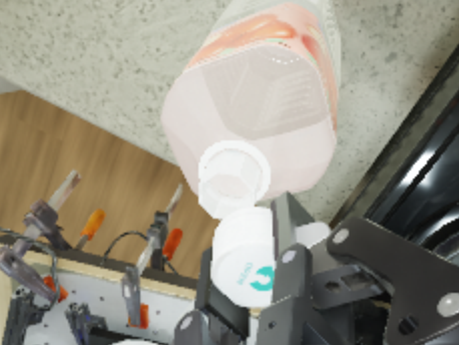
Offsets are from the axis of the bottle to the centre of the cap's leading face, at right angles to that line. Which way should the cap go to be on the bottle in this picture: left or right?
left
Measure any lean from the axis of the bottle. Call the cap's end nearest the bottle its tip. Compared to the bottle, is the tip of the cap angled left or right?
Left.
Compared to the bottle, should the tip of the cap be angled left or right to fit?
Right.
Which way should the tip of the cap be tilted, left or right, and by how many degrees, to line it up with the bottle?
Right, 7 degrees
